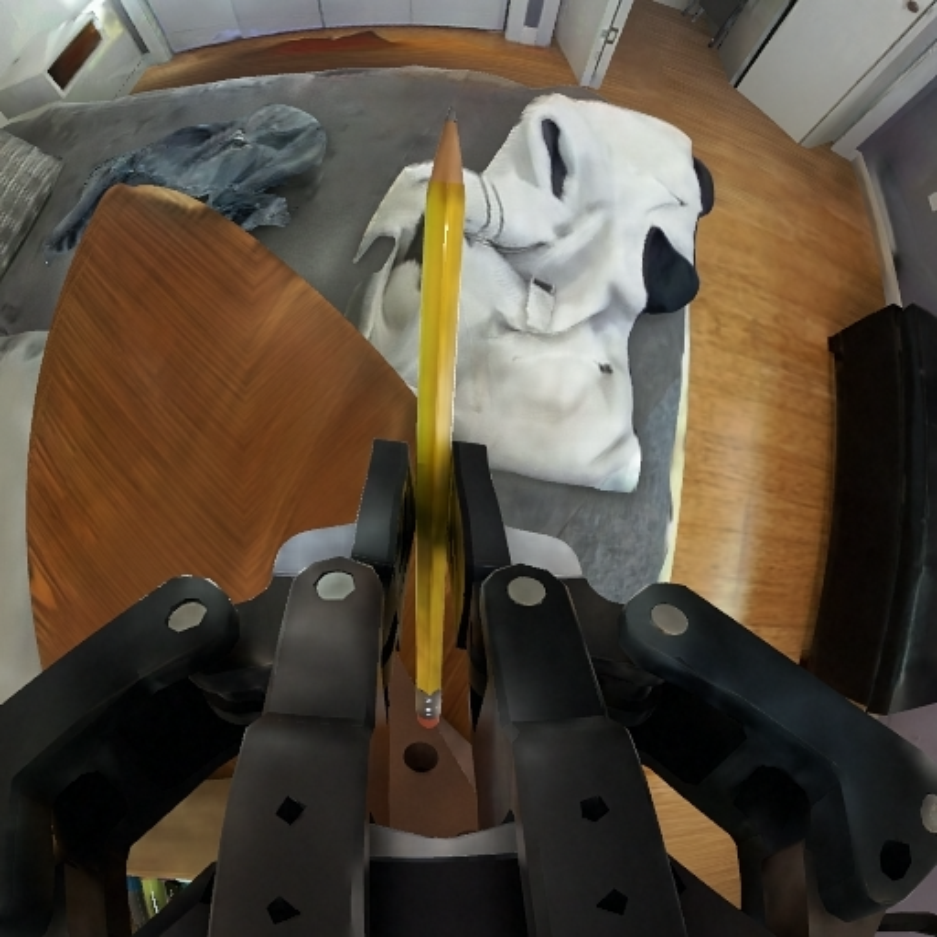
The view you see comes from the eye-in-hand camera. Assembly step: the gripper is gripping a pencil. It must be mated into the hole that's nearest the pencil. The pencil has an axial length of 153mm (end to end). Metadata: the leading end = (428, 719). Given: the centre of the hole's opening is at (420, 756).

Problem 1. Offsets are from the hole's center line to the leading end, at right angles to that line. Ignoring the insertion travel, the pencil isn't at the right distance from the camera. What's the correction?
Move it farther from the camera.
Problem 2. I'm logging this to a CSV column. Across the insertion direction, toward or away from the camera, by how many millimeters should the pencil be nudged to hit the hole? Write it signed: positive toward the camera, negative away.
-5.9
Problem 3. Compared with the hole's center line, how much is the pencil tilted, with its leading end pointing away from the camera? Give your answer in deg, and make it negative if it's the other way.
1
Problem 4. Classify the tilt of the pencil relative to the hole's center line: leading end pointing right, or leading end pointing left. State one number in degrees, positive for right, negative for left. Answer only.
0
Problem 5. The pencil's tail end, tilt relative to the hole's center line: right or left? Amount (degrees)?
0 degrees
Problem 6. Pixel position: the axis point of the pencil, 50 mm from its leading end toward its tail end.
(430, 601)
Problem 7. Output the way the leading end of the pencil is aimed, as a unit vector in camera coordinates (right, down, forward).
[-0.07, 0.90, 0.43]
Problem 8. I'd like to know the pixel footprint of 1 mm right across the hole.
2.8
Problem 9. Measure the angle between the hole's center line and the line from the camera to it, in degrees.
30 degrees
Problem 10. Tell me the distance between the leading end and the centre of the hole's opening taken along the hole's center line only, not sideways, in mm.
33.6 mm
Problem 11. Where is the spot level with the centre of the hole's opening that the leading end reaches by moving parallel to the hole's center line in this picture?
(426, 770)
